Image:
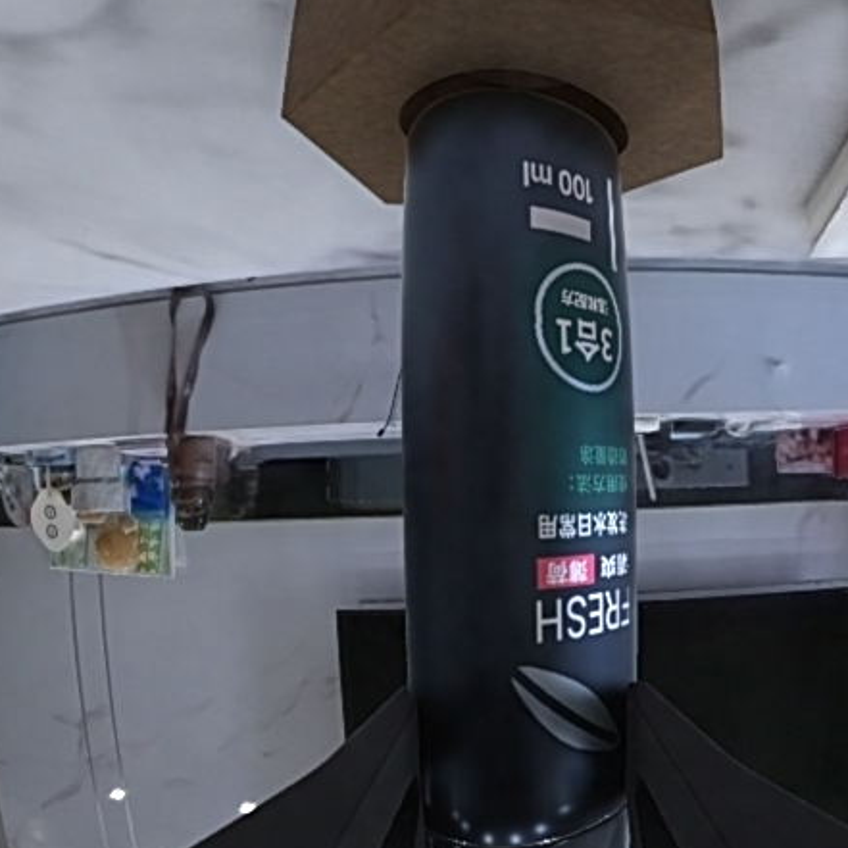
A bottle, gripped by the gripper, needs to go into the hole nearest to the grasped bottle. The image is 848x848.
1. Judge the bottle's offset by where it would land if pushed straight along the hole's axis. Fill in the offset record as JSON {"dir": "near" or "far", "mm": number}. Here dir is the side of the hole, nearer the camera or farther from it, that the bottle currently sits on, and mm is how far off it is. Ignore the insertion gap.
{"dir": "near", "mm": 3.6}
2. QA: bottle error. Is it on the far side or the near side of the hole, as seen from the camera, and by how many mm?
Near side, 3.6 mm
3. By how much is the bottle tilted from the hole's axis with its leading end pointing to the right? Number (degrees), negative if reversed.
1
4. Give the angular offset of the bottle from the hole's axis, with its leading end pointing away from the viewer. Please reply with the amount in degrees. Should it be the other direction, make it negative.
-1
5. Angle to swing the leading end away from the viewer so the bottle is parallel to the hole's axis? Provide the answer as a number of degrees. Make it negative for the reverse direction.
1
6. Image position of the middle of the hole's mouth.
(517, 130)
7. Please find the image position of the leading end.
(515, 130)
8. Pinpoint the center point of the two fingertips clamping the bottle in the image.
(525, 713)
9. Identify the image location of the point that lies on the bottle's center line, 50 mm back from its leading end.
(520, 419)
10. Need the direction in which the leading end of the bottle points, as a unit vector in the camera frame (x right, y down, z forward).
[-0.02, -1.00, 0.01]
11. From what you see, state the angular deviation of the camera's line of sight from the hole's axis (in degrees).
60 deg
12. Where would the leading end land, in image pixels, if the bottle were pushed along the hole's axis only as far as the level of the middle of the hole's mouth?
(515, 120)
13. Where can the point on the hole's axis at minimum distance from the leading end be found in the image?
(518, 140)
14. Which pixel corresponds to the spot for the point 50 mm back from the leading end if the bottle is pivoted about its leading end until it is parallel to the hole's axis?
(524, 418)
